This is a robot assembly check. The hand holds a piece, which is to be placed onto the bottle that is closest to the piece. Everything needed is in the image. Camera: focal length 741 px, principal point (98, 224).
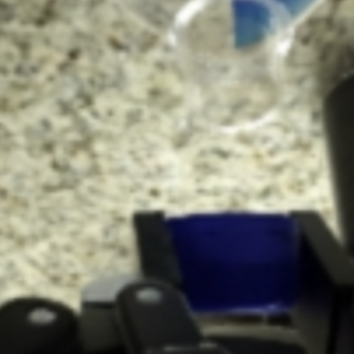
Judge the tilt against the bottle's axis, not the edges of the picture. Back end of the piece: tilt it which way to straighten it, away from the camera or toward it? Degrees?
Toward the camera, 26.3°

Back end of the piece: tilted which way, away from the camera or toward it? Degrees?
Away from the camera, 26.3°

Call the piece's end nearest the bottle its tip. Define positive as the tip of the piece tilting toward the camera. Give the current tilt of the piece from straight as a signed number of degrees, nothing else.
26.3

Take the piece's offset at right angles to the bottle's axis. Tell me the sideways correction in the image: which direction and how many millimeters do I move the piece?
Right, 3 mm
